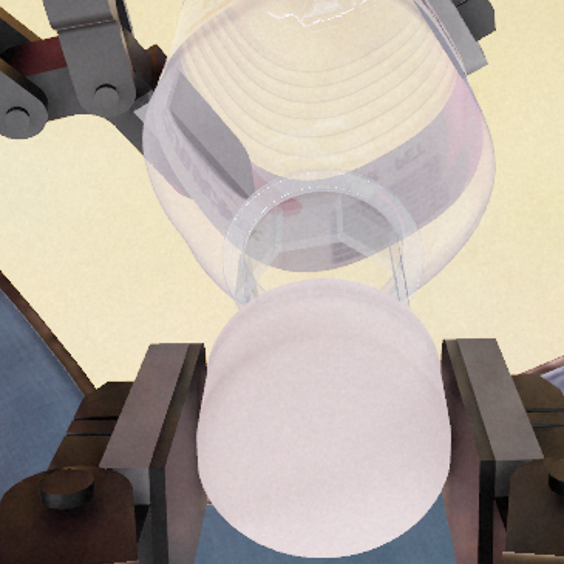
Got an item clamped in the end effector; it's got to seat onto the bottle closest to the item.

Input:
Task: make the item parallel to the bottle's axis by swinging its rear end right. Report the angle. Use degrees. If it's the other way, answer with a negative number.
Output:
0
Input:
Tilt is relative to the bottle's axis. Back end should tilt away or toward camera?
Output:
away
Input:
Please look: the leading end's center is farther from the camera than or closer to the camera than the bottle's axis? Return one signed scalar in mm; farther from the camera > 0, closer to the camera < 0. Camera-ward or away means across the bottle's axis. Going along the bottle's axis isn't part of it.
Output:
+1.5
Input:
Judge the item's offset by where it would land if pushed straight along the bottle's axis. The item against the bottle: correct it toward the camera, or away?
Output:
toward the camera
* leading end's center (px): [324, 383]
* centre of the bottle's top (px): [324, 311]
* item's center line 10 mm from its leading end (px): [324, 425]
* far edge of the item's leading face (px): [325, 482]
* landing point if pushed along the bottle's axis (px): [323, 320]
